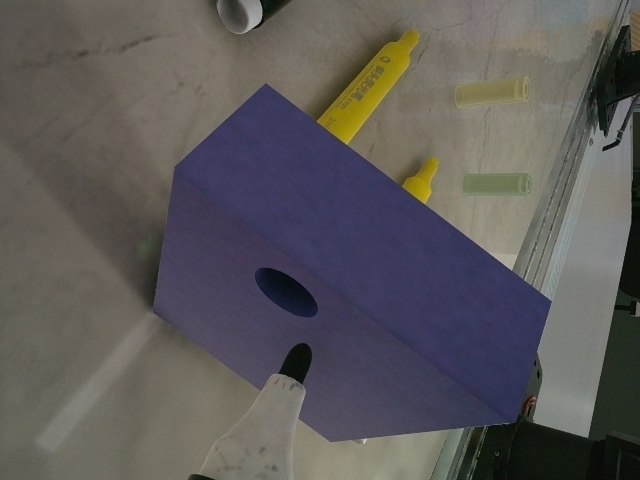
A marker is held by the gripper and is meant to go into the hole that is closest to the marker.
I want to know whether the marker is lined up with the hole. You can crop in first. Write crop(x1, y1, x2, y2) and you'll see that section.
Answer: crop(160, 190, 450, 480)
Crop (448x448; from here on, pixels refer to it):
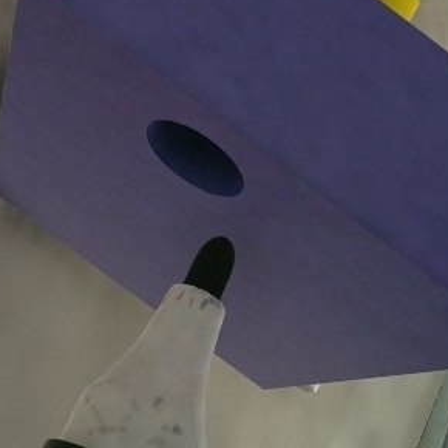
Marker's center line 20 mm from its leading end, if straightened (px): (123, 399)

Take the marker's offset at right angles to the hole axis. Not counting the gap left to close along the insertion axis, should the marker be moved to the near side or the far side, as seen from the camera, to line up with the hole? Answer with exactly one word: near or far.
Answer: near
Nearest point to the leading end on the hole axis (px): (172, 190)
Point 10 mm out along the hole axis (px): (145, 229)
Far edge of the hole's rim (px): (183, 179)
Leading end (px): (225, 238)
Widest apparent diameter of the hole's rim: 115 px
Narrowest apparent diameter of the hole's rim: 48 px
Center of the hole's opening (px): (194, 159)
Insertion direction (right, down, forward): [0.49, -0.69, 0.53]

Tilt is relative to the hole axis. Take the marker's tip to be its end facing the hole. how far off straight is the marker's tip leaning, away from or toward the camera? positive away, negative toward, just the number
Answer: +4°

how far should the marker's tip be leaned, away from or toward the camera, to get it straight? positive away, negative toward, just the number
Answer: -4°
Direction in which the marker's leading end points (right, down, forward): [0.36, -0.72, 0.59]

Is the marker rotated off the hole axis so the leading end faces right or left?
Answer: Left

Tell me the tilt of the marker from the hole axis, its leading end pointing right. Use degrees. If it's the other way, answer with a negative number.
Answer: -7
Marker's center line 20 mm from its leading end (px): (148, 411)
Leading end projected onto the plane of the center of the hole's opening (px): (245, 206)
